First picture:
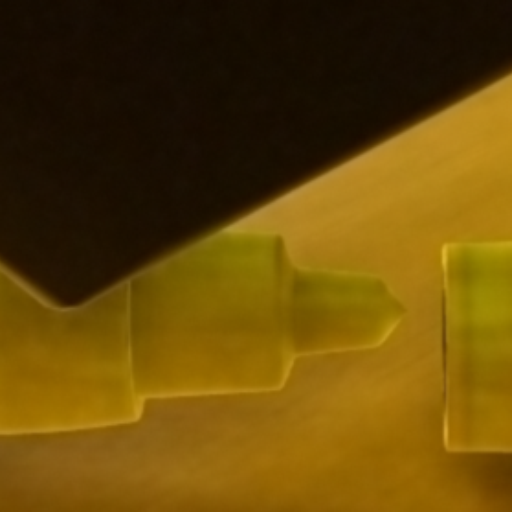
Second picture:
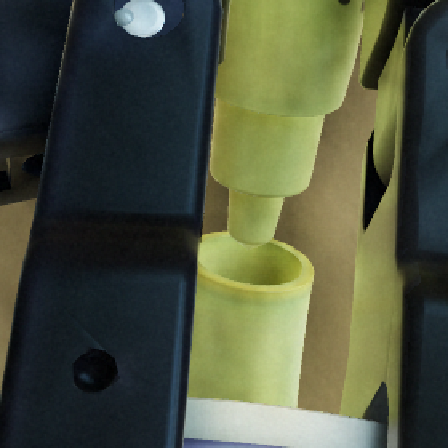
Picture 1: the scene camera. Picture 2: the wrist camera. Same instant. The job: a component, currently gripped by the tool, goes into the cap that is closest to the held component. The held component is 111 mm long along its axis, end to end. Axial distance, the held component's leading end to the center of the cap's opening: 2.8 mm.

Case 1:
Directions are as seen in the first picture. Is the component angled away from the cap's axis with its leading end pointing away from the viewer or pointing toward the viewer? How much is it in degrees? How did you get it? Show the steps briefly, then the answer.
If it were straight, the component would be seen about 90° from end-on
It's seen about 88° from end-on
Its tail end leans 90 - 88 = 2° toward the viewer, so its leading end points away from the viewer
Answer: 2° away
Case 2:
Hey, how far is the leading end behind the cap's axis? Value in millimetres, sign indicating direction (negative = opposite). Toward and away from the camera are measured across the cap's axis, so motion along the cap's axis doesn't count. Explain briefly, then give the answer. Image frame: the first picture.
The first picture: leading end at [407, 310], cap at [444, 347]
The second picture: leading end at [247, 250], cap at [249, 260]
Let g be the gap along the axis, d the offset away from the first picture's camera, and s the offset downward in the first picture
s ≈ -2.7 mm
In the first picture it looks 2.7 mm out along the axis: 1.0 g + 0.02 d = 2.7
In the second picture it looks -0.4 mm across the axis (right is positive): 0.83 d - 0.56 s = -0.4
Solving: g = 2.7 mm, d = -2.3 mm
Answer: -2.3
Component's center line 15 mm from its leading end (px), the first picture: [197, 311]
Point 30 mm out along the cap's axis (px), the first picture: [30, 351]
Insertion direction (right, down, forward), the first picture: [1.00, -0.01, 0.09]
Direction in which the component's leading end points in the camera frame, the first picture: [0.99, 0.00, 0.12]
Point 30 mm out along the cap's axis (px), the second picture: [295, 13]
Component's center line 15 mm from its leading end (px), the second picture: [267, 126]
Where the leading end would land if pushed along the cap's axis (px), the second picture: [243, 272]
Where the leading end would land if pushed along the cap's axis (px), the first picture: [445, 310]
